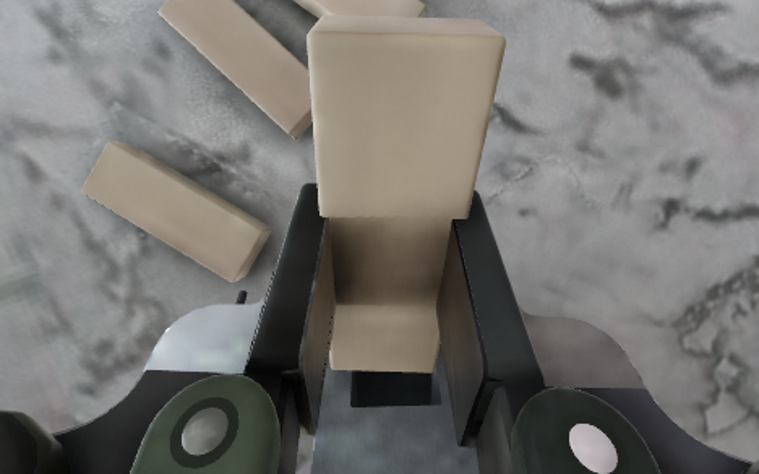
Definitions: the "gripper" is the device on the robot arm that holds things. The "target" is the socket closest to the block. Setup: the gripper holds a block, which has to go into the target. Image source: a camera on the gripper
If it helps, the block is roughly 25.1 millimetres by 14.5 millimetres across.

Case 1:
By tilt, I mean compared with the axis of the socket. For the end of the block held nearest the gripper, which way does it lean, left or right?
right
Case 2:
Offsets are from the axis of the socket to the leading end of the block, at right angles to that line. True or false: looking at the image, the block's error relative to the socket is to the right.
False
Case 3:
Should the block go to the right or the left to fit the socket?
It should go to the right.
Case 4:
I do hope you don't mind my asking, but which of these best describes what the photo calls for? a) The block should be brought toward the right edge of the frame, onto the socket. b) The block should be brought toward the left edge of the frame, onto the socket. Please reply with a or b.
a
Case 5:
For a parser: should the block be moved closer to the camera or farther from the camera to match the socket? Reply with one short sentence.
It should be moved farther from the camera.
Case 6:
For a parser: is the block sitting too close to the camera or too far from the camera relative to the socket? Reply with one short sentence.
It is too close to the camera.
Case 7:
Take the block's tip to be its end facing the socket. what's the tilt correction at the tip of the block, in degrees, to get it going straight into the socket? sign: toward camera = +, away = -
+4°
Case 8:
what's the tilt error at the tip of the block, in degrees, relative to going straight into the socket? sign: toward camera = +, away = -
-4°
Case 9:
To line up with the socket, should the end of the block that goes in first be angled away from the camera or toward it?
toward
